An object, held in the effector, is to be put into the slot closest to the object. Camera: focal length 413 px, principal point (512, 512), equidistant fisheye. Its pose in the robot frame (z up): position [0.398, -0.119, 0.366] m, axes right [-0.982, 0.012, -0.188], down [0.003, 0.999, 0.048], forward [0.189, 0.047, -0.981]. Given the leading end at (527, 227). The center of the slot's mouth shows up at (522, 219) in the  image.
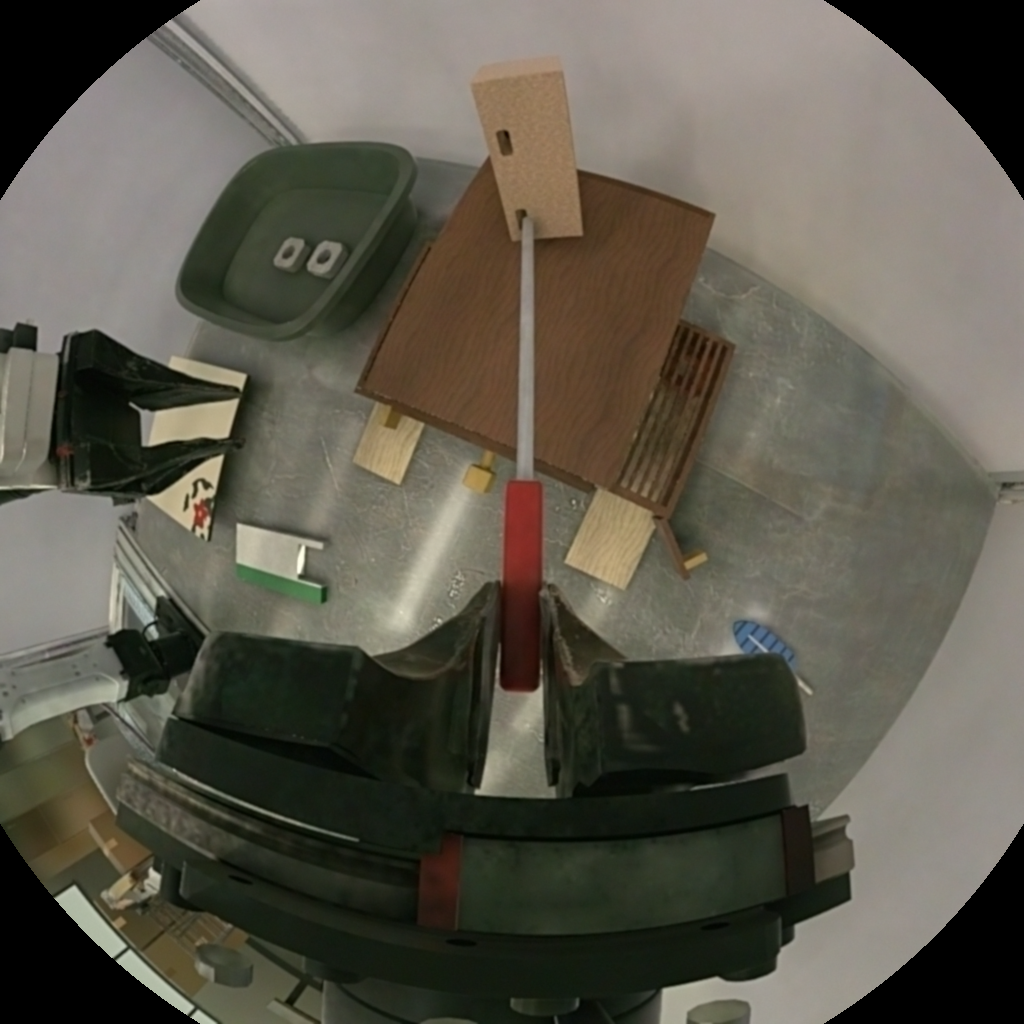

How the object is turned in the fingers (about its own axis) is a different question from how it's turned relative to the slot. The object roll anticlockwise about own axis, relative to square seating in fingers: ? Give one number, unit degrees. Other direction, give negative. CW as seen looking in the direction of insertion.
-2

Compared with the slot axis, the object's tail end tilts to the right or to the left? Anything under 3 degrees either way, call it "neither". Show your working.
Leading end at (527, 227)
50 mm back along its center line: (527, 278)
If it were straight, that would be at (525, 276)
The difference has a component of 2.7 px to the right
At about 1.92 px/mm, that's 2.7 / 1.92 = 1.4 mm
Its tail end leans asin(1.4 / 50) = 2° that way, so its leading end points to the left
=> neither

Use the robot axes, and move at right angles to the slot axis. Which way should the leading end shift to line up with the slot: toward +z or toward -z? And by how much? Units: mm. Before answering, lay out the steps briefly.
Move to the right ≈ -3.5 mm, along [-0.98, 0.07, -0.20]
Move away from the viewer ≈ -2.0 mm, along [0.21, 0.34, -0.92]
z: -3.5 × -0.2 + -2.0 × -0.92 = 2.5 mm
=> +z, 2.5 mm

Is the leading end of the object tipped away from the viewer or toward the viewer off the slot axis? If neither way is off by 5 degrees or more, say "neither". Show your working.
If it were straight, the object would be seen about 33° from end-on
It's seen about 35° from end-on
Its tail end leans 35 - 33 = 2° away from the viewer, so its leading end points toward the viewer
=> neither

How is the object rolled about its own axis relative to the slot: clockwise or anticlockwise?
clockwise

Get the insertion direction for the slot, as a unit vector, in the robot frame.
[0.00, -0.94, -0.35]

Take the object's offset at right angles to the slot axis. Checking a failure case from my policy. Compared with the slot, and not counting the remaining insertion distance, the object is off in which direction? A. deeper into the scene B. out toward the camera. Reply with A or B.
A

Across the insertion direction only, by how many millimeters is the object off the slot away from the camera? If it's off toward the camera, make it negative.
+2.0 mm
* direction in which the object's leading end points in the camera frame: [0.03, -0.96, 0.27]
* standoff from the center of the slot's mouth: 5.1 mm
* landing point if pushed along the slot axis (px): (528, 222)
